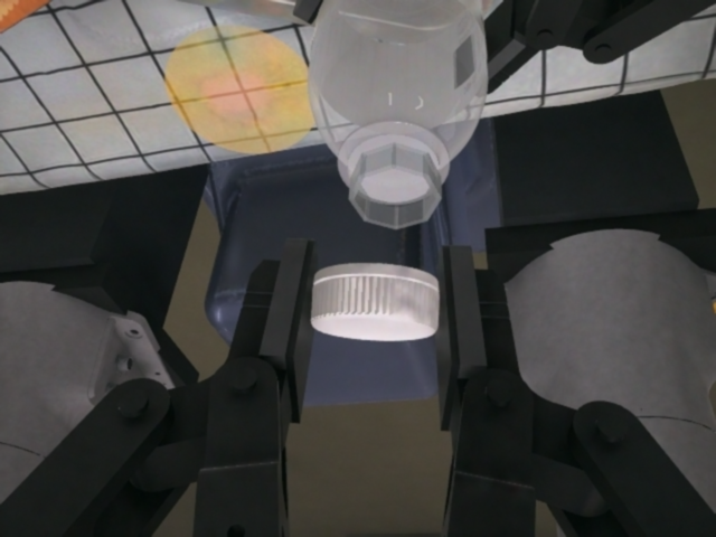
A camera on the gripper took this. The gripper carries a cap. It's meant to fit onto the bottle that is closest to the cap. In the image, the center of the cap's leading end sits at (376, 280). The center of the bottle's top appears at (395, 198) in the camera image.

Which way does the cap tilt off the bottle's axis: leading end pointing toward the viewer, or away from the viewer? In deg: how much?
toward, 22°
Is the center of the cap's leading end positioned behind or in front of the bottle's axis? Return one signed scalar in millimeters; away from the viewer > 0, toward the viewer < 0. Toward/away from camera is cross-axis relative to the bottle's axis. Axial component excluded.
-1.8
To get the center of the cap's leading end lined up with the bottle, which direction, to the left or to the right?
right
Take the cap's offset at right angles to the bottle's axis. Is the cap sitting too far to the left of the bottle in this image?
Yes
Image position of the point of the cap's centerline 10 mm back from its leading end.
(374, 321)
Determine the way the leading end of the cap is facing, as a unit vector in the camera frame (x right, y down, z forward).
[0.06, -0.96, 0.27]
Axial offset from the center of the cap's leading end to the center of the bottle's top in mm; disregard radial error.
28.7 mm
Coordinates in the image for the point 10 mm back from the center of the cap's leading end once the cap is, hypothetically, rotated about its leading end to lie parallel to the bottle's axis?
(374, 315)
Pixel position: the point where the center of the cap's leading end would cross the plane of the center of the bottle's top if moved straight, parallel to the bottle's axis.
(381, 192)
